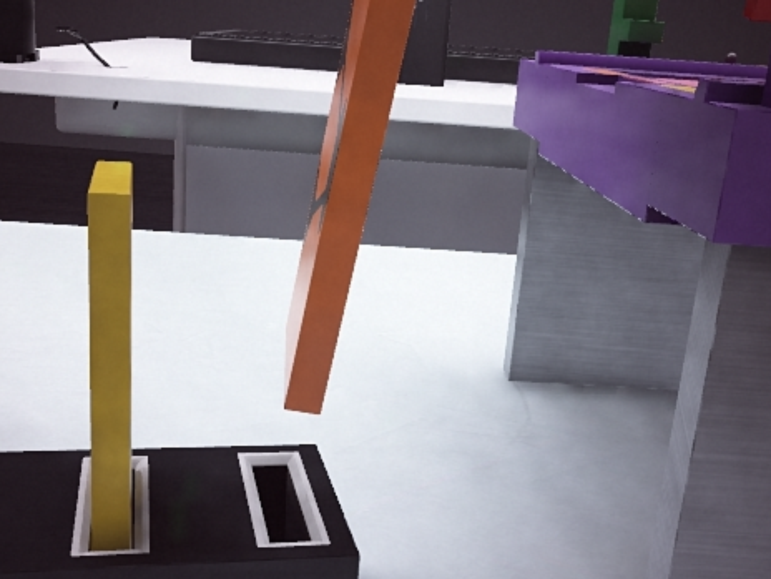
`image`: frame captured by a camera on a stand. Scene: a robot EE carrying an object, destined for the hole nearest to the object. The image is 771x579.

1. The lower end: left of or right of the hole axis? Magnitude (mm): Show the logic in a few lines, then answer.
Lower end at (301, 368), hole at (280, 494)
Gap along the axis ≈ 28.9 mm
Pushed straight in, it lands at (294, 498)
Its miss has a component of 14.6 px right
Scale that way ≈ 4.78 px/mm
Offset = 14.6 / 4.78 = 3.1 mm
Answer: Right, 3.1 mm

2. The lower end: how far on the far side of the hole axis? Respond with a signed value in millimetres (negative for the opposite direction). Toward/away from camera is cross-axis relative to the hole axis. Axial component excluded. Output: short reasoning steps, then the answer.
Lower end at (301, 368), hole at (280, 494)
Gap along the axis ≈ 28.9 mm
Pushed straight in, it lands at (294, 498)
Its miss has a component of 2.4 px towards the camera
Scale that way ≈ 2.25 px/mm
Offset = 2.4 / 2.25 = 1.1 mm
Answer: -1.1

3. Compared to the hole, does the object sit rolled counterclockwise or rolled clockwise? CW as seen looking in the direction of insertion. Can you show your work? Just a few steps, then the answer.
Across its lower end, its midline runs from (284, 365) to (318, 371)
Matched to the hole, that would run from (284, 366) to (318, 369)
So it's rolled about 7° clockwise
Answer: Clockwise

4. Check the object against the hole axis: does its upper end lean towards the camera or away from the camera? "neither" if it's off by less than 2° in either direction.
Towards

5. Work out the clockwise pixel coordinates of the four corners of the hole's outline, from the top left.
(246, 456), (292, 455), (319, 539), (265, 542)

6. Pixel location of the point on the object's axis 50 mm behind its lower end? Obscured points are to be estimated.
(353, 128)

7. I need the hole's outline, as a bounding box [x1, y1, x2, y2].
[246, 455, 319, 542]

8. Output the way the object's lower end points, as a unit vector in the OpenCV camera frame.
[-0.21, 0.88, 0.43]

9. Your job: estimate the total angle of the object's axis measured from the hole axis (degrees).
12°
